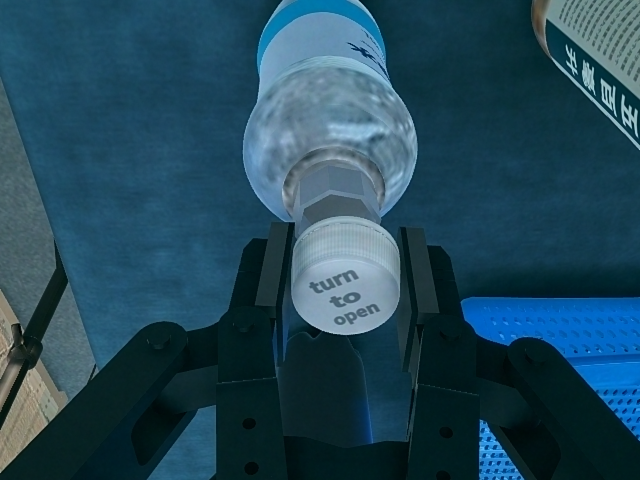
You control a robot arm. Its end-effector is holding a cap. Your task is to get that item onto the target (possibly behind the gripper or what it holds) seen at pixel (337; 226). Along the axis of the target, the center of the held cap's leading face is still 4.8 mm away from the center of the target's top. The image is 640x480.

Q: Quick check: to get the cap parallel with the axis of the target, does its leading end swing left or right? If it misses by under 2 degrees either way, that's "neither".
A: Left
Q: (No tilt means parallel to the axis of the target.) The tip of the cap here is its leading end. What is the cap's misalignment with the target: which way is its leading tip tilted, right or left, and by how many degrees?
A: Right, 4 degrees
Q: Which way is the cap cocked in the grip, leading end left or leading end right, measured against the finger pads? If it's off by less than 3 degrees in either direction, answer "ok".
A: ok
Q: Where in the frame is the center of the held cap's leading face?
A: [345, 259]
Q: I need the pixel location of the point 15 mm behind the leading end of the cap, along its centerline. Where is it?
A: [345, 294]
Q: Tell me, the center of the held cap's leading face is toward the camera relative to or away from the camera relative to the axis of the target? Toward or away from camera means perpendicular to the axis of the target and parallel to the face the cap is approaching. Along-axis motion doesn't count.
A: Away
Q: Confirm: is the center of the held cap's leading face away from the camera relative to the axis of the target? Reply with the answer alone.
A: Yes
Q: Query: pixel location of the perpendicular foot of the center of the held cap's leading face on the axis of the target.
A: [338, 236]
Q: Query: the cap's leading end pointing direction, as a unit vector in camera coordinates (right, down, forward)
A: [0.04, -0.60, 0.80]
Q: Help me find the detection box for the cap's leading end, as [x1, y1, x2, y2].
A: [292, 215, 399, 298]
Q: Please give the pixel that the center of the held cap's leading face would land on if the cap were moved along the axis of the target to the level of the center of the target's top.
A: [344, 249]
